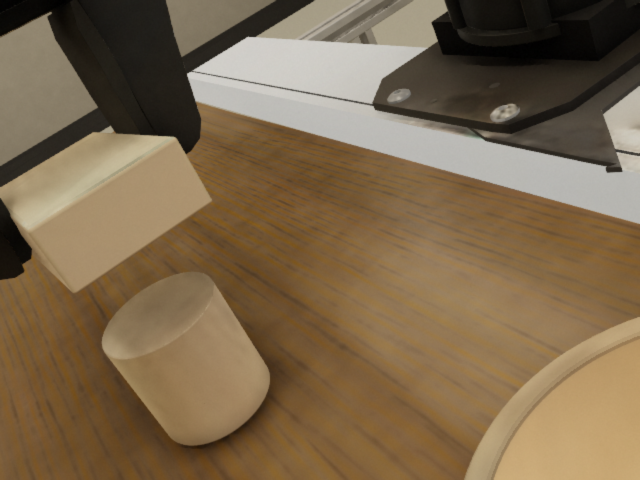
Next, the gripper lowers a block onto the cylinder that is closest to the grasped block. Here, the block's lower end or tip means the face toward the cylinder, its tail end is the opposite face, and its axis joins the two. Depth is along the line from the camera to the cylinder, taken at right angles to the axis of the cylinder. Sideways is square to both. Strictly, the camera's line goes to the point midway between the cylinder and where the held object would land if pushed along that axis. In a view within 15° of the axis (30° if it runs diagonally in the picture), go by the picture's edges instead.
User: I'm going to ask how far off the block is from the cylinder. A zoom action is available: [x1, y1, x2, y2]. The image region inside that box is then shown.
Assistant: [0, 100, 310, 410]
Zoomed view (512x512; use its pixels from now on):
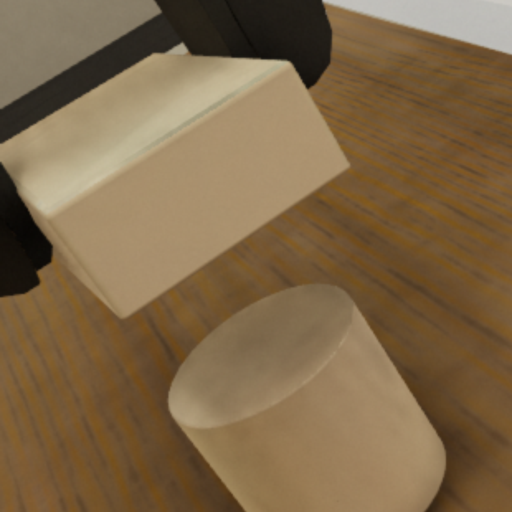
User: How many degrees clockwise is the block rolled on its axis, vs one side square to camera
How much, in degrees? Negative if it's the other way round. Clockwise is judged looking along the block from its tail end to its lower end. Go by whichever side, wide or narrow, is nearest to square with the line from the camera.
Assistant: -8
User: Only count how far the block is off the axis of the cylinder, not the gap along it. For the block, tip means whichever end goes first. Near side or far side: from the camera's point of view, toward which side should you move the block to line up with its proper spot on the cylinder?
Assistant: Near side
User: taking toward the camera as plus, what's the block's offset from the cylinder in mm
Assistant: -1.3 mm
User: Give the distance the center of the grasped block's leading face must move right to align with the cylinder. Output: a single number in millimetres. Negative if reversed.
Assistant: -1.3
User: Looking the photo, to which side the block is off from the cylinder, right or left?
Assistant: Right
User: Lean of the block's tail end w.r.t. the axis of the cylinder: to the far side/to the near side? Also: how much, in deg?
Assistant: 5 degrees to the far side
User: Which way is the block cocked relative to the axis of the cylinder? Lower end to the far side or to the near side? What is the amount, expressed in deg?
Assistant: 5 degrees to the near side
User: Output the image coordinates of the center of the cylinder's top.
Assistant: [259, 350]
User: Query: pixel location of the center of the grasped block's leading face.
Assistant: [173, 207]
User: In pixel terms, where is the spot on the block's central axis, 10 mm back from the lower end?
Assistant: [131, 143]
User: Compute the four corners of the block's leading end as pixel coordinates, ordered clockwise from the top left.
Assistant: [35, 238], [206, 129], [353, 167], [124, 323]
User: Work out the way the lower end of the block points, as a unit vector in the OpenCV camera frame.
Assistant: [0.43, 0.81, 0.39]
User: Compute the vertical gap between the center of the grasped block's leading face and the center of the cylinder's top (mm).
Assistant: 23.8
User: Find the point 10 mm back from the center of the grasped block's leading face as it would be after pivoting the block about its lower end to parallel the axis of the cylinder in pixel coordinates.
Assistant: [131, 145]
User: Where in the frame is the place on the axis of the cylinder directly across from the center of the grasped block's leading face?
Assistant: [166, 215]
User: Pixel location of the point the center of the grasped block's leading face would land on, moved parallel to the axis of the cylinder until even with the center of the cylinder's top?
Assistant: [264, 341]
